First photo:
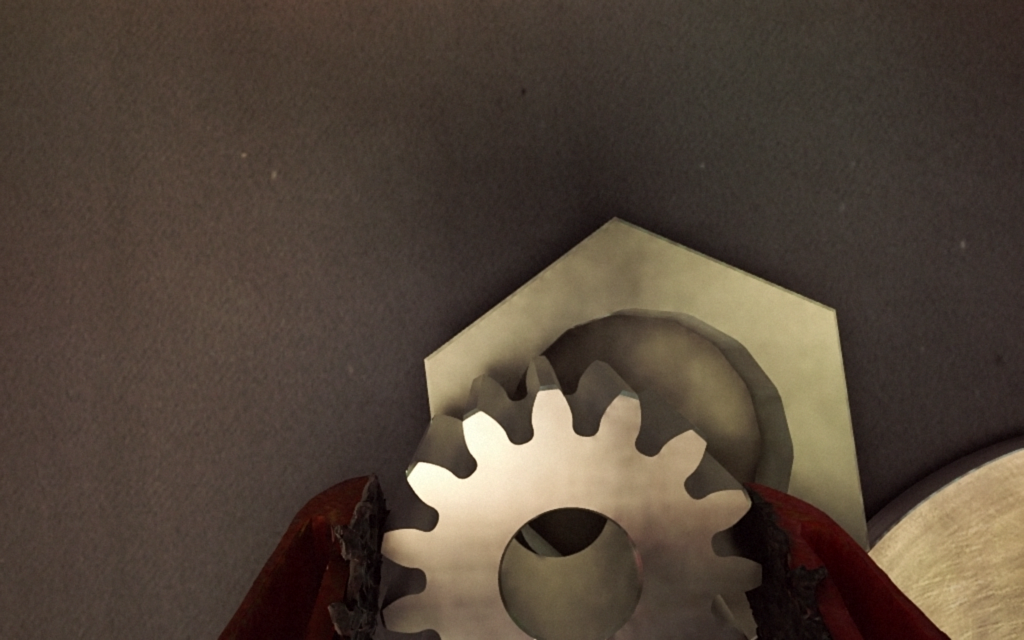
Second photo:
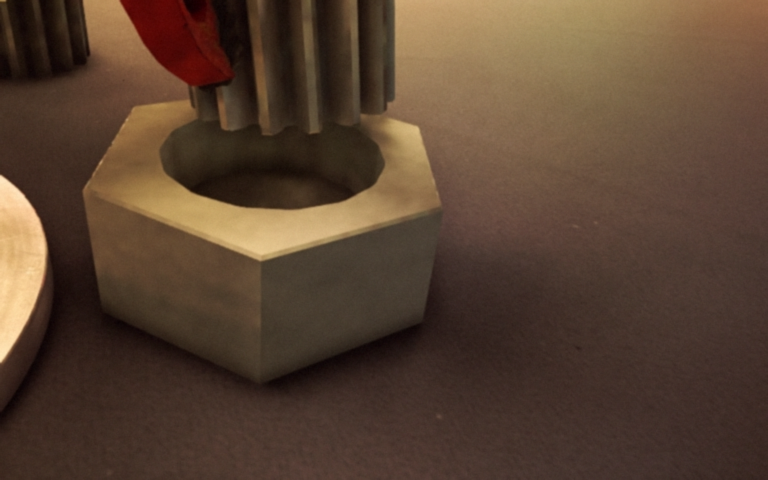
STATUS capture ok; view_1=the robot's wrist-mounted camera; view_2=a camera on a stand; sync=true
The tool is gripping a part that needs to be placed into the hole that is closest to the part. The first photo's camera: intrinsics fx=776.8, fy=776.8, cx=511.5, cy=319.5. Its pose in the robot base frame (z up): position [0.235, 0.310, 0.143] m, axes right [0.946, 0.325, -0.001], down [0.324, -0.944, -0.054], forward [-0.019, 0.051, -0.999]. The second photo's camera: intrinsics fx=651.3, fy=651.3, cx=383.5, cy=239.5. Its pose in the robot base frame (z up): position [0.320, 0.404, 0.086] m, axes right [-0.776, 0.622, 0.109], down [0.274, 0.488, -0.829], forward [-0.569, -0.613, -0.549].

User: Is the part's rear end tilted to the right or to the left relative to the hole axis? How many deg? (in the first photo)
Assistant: 0°
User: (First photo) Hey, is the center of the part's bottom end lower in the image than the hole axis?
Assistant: Yes
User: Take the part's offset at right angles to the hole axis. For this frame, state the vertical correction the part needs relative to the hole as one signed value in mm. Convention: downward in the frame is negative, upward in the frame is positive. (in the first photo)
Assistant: +6 mm
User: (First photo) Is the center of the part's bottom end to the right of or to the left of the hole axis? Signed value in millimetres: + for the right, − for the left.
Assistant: -14
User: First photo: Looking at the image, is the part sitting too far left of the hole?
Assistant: Yes
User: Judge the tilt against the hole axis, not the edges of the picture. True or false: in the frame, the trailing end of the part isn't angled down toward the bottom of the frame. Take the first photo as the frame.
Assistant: False
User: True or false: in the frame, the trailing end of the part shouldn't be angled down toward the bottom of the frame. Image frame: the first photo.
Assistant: True
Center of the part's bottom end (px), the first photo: (555,504)
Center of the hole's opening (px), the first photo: (646,454)
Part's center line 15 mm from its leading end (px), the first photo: (563,543)
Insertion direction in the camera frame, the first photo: [0.00, 0.05, 1.00]
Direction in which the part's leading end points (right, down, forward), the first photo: [-0.01, -0.08, 1.00]
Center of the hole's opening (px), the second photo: (275,152)
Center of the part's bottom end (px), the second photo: (294,100)
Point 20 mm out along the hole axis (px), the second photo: (277,52)
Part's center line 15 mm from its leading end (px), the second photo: (289,27)
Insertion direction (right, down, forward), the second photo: [-0.11, 0.83, 0.55]
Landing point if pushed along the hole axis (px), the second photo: (294,122)
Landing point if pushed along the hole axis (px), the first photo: (553,497)
